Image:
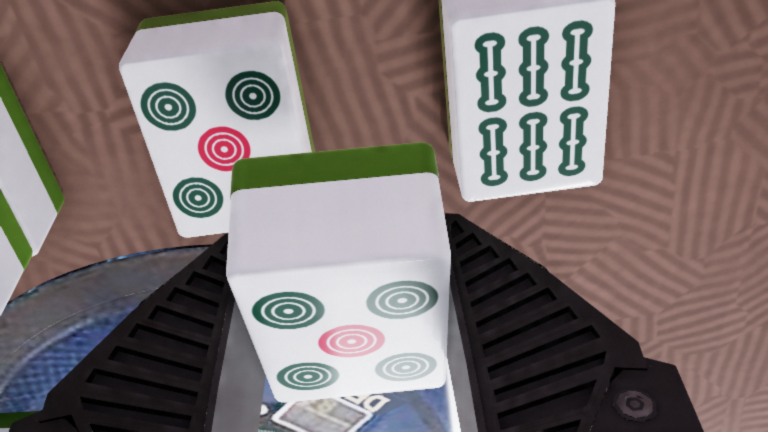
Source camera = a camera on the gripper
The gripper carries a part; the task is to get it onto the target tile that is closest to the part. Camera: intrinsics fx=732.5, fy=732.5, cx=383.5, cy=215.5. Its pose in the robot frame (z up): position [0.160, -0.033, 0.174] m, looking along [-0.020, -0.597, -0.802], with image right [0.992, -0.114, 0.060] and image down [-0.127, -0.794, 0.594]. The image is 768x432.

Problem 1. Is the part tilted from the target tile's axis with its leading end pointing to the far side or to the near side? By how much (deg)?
15° to the near side
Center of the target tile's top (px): [224, 149]
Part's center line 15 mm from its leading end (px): [348, 294]
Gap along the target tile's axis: 31.4 mm

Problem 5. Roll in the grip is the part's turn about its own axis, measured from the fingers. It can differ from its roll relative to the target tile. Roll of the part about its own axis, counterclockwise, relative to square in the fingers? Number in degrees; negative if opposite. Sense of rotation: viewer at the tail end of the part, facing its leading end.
-1

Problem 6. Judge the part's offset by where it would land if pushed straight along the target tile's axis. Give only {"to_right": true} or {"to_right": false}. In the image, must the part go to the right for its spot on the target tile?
{"to_right": false}

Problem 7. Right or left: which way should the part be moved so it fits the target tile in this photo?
left

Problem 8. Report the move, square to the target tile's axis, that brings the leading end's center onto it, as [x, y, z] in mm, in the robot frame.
[-27.2, 4.1, 0.0]

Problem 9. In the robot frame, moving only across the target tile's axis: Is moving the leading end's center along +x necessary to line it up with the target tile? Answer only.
No

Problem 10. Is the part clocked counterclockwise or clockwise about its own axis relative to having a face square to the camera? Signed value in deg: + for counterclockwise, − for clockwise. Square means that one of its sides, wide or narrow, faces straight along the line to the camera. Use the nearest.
3
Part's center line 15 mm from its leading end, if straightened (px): [346, 280]

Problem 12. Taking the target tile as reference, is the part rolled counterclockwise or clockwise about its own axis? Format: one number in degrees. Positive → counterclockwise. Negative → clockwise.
-3

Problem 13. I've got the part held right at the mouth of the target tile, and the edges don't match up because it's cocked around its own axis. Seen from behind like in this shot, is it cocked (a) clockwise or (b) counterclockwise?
a

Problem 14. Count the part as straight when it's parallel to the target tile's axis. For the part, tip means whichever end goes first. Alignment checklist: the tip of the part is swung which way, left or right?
left

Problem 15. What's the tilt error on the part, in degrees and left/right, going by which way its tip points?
4° left
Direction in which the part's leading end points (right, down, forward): [-0.08, -0.79, 0.61]
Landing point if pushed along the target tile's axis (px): [342, 149]

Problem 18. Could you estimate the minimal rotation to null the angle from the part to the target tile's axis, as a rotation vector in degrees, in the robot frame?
[-16, 1, 0]
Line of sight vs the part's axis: 53°
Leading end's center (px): [344, 230]

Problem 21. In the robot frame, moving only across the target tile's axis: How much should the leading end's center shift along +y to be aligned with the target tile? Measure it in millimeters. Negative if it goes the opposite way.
4.1
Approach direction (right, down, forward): [-0.06, -0.59, 0.80]
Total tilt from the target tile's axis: 16°
